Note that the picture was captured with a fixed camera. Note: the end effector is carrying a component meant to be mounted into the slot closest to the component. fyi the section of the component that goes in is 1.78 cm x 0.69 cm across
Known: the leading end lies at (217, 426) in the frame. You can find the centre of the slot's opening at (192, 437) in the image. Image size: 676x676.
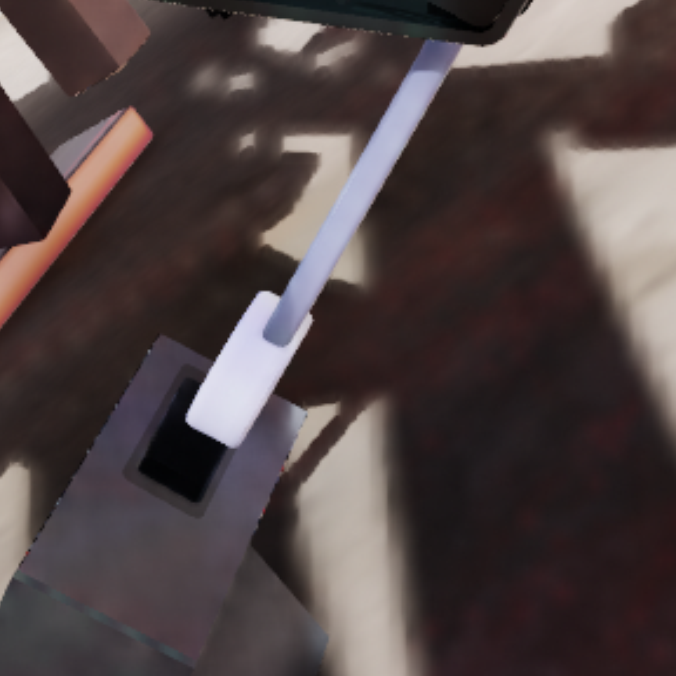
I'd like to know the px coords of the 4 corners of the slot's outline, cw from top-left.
(185, 375), (247, 408), (199, 505), (132, 470)

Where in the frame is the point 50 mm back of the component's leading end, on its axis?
(418, 71)

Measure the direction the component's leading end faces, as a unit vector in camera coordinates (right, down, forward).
[-0.48, 0.70, 0.53]

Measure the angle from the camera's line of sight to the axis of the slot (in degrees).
48 degrees

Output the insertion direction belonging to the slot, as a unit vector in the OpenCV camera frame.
[-0.45, 0.64, 0.62]

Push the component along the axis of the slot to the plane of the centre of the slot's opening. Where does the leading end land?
(206, 445)

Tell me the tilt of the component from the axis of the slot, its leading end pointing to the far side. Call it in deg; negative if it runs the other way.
-7

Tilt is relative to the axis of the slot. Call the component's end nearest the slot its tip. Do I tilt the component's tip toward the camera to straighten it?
No.

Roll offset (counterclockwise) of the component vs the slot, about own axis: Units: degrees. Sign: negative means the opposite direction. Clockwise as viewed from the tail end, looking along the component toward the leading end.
-3
